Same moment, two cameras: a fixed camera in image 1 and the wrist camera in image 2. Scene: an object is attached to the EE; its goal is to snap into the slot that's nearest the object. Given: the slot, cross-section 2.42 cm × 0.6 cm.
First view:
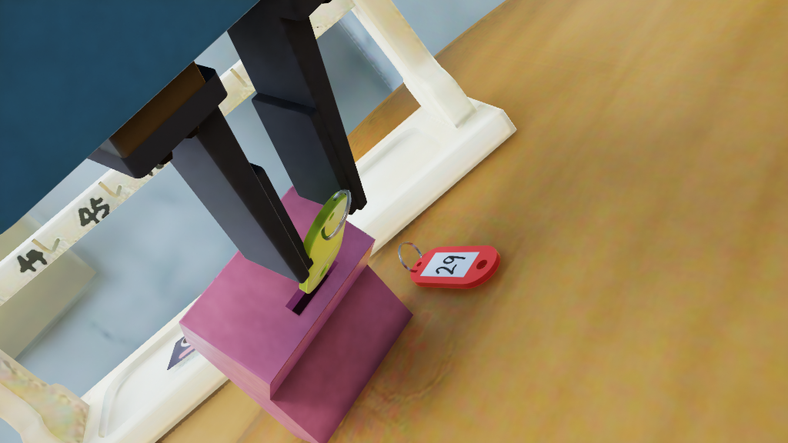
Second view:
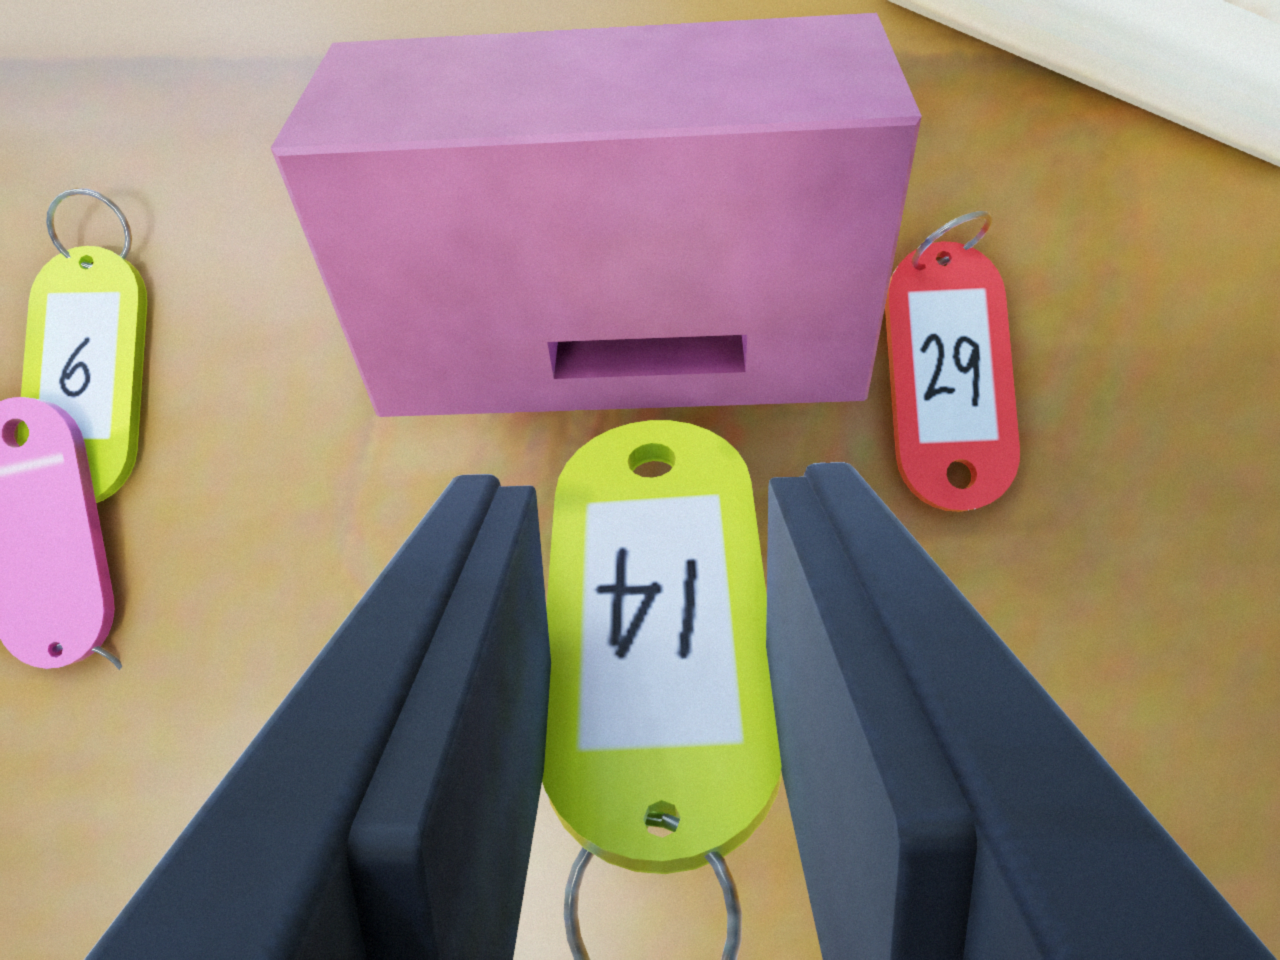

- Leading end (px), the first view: [319, 276]
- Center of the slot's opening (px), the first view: [312, 284]
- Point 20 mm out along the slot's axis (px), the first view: [315, 263]
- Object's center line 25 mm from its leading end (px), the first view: [323, 245]
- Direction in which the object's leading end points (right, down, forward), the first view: [-0.14, 0.45, 0.88]
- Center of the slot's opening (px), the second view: [647, 357]
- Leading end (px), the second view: [651, 429]
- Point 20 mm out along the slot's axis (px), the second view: [647, 478]
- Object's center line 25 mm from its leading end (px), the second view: [656, 606]
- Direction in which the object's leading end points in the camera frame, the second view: [-0.01, -0.73, 0.69]
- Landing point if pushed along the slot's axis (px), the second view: [651, 369]
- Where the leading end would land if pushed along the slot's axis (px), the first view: [317, 286]
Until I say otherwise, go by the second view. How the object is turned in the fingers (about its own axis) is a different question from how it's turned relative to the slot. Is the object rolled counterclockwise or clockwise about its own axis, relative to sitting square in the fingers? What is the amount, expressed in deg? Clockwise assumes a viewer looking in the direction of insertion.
3 degrees counterclockwise
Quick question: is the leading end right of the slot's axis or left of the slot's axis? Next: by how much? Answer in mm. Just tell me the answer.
0.5 mm right
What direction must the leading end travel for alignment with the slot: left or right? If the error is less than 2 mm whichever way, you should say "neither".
neither
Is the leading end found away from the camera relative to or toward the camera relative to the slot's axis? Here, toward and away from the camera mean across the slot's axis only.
Away
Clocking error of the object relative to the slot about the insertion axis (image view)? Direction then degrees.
CCW 2 deg
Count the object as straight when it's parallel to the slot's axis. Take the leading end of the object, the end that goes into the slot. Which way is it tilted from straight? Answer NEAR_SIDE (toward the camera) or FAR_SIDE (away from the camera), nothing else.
FAR_SIDE
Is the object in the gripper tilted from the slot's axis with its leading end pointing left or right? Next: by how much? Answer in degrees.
1 degree left
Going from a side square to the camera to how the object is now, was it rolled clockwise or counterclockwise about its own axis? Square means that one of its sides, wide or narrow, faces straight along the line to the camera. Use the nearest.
Counterclockwise
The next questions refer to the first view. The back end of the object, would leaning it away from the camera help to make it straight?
No
